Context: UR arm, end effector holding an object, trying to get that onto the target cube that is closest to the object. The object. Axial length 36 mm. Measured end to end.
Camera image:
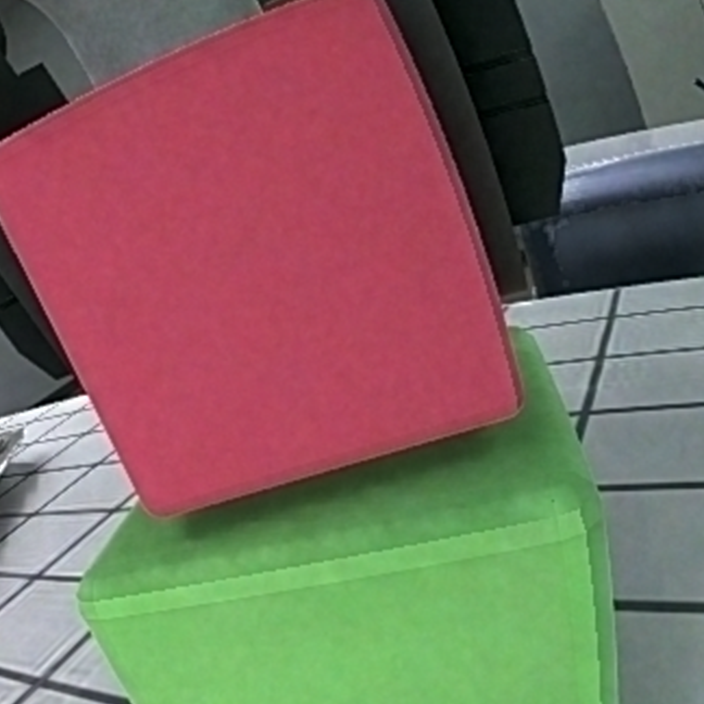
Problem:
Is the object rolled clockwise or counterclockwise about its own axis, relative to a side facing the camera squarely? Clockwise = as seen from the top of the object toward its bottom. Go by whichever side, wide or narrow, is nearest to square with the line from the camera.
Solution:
Clockwise
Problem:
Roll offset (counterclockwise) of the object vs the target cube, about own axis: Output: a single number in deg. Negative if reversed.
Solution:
7
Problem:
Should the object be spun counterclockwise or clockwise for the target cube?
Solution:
Clockwise
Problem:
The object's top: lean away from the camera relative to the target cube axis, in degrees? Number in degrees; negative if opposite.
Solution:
-1
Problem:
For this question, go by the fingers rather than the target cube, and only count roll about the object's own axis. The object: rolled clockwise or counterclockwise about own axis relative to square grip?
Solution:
Counterclockwise
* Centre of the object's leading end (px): (334, 402)
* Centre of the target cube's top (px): (333, 427)
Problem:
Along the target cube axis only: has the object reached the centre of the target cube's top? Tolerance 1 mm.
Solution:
No
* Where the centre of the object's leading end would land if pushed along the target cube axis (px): (342, 426)
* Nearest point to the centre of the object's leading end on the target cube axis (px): (324, 403)
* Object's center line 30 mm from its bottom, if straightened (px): (223, 133)
